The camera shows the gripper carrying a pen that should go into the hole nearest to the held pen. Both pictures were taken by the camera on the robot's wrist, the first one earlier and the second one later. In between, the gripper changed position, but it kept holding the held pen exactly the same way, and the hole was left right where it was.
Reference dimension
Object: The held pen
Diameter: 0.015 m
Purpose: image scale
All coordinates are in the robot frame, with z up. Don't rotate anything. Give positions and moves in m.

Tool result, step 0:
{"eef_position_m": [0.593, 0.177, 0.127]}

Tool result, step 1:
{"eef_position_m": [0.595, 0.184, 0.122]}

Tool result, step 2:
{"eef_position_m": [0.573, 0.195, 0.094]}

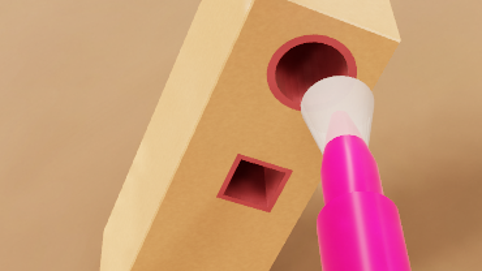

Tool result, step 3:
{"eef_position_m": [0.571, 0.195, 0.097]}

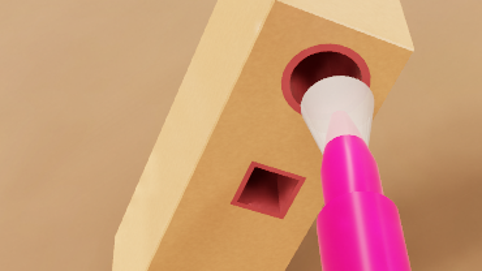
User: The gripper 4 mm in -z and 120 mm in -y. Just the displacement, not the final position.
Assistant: [0.000, -0.120, -0.004]
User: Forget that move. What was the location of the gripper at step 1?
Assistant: [0.595, 0.184, 0.122]
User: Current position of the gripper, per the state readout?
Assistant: [0.571, 0.195, 0.097]
